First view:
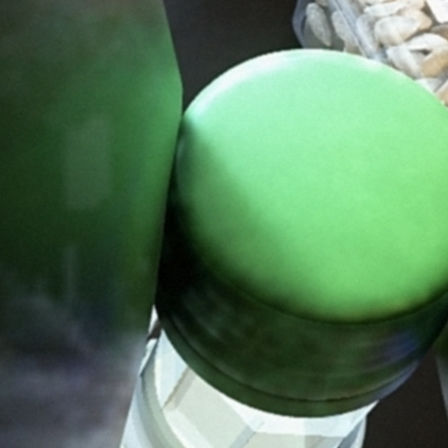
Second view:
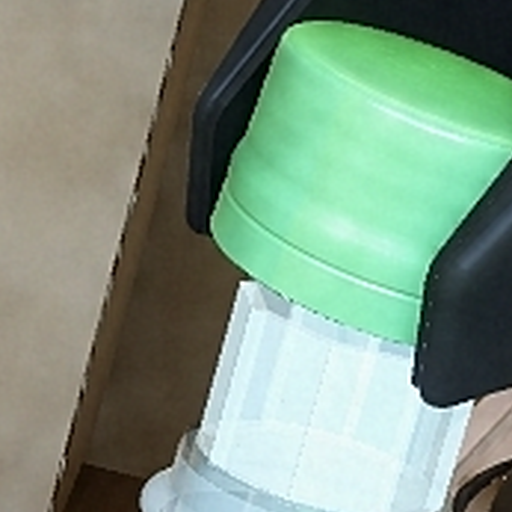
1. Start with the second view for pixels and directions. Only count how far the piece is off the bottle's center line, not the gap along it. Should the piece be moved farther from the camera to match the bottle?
Yes

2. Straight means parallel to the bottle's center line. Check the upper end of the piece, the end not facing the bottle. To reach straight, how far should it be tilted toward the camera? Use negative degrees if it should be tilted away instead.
-6°

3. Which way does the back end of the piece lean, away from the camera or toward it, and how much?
Toward the camera, 6 degrees.

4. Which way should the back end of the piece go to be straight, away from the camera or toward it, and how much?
Away from the camera, 6 degrees.

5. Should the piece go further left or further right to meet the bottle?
right

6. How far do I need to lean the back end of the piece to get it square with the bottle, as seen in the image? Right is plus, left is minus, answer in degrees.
-5°

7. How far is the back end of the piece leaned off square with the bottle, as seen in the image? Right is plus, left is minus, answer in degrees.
5°

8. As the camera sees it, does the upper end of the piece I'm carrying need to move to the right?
No
